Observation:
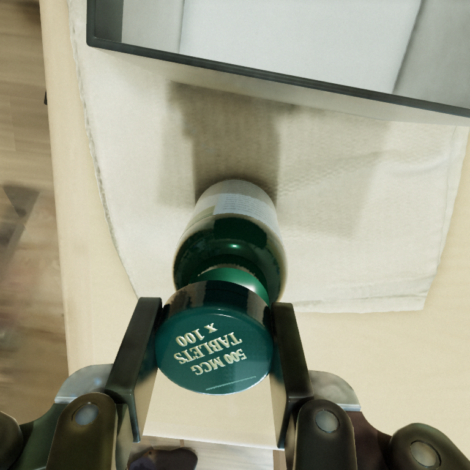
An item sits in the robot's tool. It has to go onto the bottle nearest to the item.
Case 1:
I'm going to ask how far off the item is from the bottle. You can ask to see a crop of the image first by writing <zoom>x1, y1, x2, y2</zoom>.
<zoom>130, 210, 300, 380</zoom>
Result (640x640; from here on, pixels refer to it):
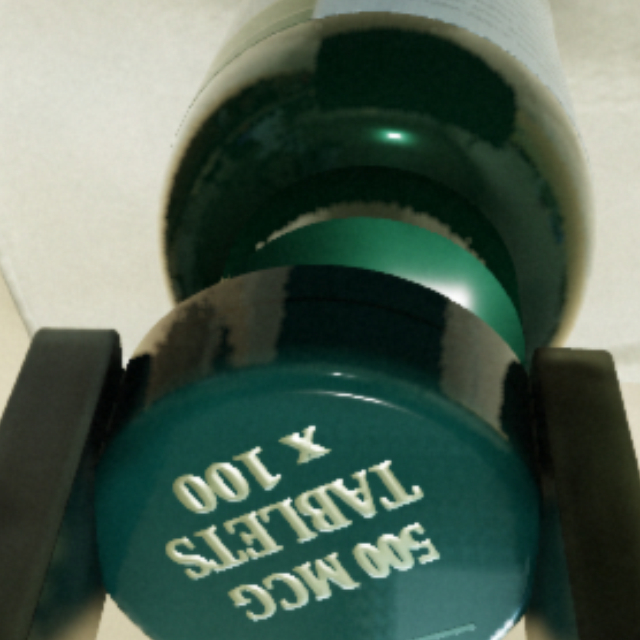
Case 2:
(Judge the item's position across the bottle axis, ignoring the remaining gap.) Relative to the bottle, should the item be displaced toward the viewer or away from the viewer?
Toward the viewer
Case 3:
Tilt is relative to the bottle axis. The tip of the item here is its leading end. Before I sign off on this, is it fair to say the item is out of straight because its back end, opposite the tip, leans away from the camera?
Yes
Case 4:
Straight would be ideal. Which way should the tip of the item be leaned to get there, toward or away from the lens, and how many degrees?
Away from the lens, 7.4°
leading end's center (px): (328, 433)
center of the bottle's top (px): (364, 361)
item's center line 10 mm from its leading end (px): (319, 516)
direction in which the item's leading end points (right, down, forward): [0.03, -0.48, 0.88]
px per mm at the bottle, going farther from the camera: 9.1
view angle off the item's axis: 43.9°
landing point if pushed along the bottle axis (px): (331, 414)
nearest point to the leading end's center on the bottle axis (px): (362, 380)
